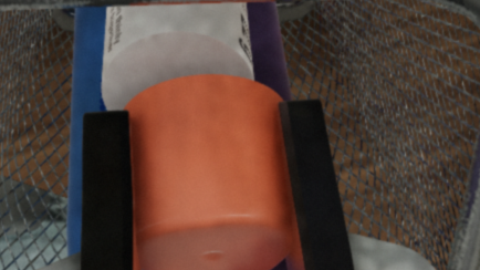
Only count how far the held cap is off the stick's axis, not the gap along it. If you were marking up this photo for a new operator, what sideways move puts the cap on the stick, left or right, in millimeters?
Left, 4 mm
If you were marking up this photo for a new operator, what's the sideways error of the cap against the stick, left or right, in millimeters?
Right, 4 mm
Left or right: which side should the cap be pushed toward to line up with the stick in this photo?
left
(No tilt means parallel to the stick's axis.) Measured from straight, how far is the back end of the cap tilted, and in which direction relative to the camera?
16°, away from the camera
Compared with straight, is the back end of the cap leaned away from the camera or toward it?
Away from the camera
